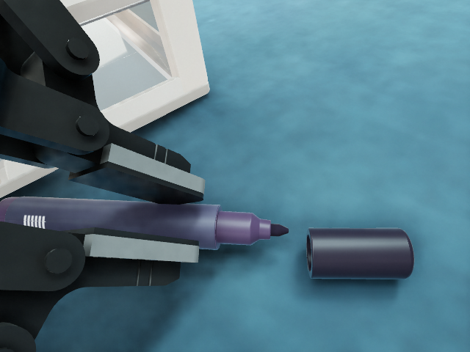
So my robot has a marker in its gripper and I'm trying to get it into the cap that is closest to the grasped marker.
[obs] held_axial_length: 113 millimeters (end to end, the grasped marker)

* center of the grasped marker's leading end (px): (288, 230)
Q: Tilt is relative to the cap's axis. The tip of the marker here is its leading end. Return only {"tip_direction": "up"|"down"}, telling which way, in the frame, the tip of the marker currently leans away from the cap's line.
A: {"tip_direction": "down"}
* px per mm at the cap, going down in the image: 2.9
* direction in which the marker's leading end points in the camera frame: [0.99, 0.03, -0.12]
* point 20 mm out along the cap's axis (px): (253, 252)
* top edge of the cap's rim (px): (308, 234)
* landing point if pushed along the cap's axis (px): (308, 230)
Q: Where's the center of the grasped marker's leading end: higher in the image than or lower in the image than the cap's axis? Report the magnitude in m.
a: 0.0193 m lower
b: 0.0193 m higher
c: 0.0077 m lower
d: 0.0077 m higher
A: d
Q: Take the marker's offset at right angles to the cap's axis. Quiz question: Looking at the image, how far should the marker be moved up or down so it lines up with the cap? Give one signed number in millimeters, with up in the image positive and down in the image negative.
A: -7.7 mm
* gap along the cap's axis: 0.0069 m
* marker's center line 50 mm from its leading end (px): (156, 223)
